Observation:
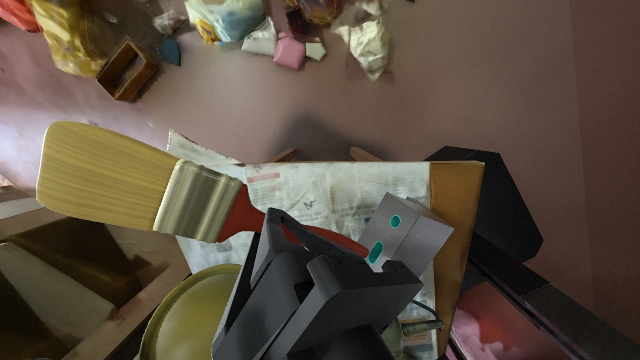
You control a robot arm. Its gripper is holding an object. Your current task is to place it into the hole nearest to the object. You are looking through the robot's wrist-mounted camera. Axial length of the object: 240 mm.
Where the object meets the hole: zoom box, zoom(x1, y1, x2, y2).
zoom(340, 210, 440, 310)
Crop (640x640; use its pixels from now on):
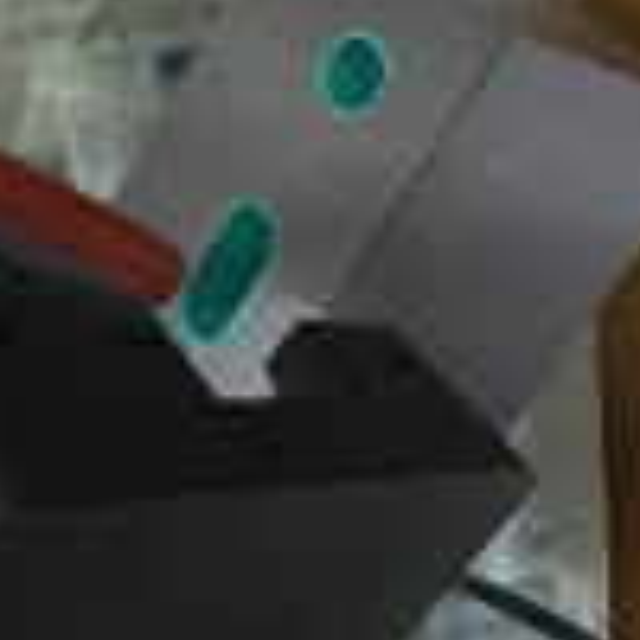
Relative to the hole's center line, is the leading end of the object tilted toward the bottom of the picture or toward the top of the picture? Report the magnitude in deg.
down, 2°
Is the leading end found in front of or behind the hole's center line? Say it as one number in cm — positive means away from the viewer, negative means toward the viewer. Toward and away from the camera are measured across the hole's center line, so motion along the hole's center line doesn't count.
+0.2
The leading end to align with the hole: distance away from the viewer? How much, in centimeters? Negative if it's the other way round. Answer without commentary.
-0.2
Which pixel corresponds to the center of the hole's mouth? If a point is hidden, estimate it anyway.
[226, 273]
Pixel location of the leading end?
[178, 282]
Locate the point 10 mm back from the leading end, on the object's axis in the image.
[132, 268]
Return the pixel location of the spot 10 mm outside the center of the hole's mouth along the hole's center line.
[180, 262]
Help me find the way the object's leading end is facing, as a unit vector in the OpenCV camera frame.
[0.85, 0.37, 0.38]
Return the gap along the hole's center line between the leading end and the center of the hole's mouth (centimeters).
0.8 cm
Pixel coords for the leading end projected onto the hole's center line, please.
[189, 265]
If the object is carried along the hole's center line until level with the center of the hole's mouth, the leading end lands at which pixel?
[215, 290]
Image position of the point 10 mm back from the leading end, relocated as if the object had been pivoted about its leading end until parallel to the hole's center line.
[131, 271]
